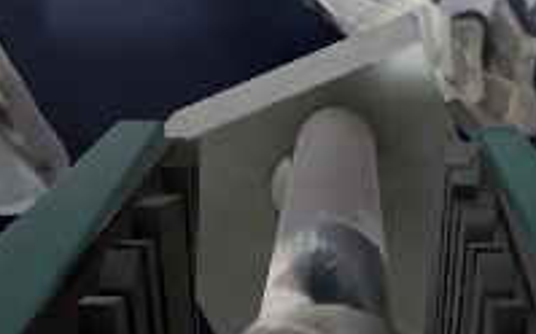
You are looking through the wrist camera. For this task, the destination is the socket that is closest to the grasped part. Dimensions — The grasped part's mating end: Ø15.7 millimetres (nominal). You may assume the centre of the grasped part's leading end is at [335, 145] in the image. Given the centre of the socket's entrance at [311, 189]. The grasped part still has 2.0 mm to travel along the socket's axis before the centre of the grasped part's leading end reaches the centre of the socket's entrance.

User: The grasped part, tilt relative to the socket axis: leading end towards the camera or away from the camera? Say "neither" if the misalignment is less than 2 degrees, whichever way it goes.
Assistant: neither
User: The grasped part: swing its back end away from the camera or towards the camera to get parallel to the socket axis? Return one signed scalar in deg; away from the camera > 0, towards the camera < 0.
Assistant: -1
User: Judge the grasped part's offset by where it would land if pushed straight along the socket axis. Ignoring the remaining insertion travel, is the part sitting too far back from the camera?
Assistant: No.
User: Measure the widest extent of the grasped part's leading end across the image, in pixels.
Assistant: 77
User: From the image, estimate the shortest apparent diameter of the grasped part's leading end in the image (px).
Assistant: 74
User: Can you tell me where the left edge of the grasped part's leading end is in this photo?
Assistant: [297, 140]
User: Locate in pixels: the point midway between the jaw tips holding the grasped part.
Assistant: [317, 250]
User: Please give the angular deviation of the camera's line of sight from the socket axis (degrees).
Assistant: 17
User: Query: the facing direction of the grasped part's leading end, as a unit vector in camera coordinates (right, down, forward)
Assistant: [0.01, -0.43, 0.90]
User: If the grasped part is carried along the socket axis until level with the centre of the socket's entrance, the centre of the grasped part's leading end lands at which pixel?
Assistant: [336, 143]
